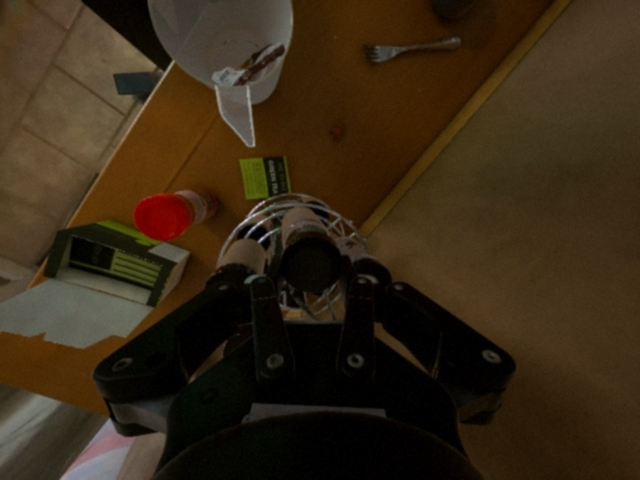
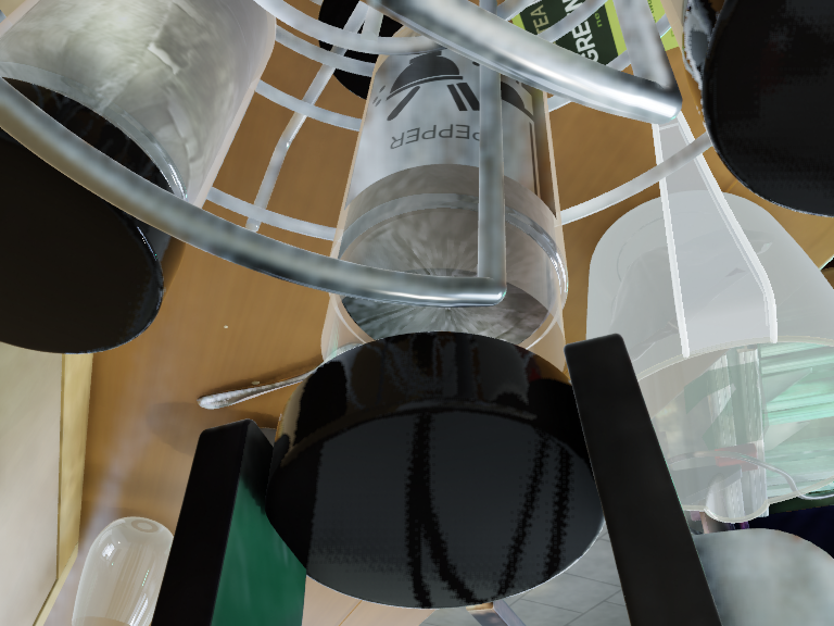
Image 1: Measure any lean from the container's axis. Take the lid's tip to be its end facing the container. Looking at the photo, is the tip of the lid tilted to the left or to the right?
To the right.
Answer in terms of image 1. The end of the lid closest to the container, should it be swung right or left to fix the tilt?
It should be swung left.
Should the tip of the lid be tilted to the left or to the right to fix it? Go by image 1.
The tip should be tilted to the left.
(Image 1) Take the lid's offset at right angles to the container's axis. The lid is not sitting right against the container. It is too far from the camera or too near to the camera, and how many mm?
Too far from the camera, by 2 mm.
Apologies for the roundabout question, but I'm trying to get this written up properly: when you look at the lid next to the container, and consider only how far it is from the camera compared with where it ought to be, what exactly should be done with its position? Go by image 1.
Move it closer to the camera
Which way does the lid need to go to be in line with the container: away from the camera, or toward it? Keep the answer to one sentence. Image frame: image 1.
It needs to go toward the camera.
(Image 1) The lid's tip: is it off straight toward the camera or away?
Toward, by 3°.
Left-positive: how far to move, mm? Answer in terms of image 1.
-1 mm
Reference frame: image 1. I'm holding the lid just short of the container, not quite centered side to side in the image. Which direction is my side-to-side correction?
Rightward.
